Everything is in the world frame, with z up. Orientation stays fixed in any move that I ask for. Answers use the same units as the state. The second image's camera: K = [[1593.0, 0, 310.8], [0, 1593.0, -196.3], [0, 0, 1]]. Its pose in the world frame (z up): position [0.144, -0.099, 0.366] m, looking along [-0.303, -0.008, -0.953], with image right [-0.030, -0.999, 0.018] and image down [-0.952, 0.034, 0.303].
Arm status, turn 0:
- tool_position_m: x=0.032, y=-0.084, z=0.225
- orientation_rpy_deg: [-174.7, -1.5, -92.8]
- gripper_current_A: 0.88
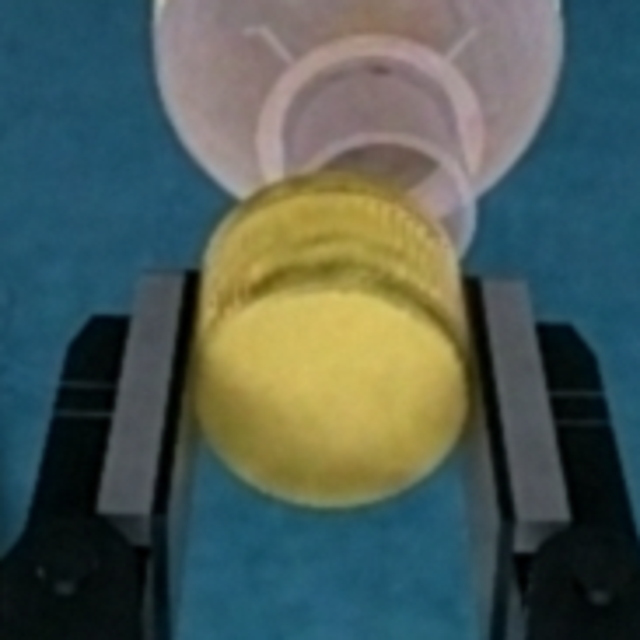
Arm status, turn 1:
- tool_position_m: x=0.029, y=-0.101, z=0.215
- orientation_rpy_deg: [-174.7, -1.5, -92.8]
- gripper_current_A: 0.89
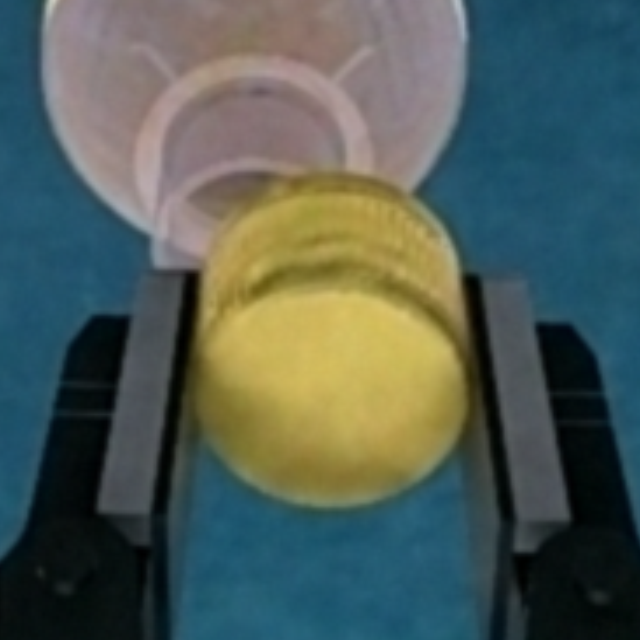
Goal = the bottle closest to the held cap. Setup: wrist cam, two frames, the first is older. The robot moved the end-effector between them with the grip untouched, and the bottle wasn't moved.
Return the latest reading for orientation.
[-174.7, -1.5, -92.8]
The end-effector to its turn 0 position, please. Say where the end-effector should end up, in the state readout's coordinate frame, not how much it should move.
x=0.032, y=-0.084, z=0.225
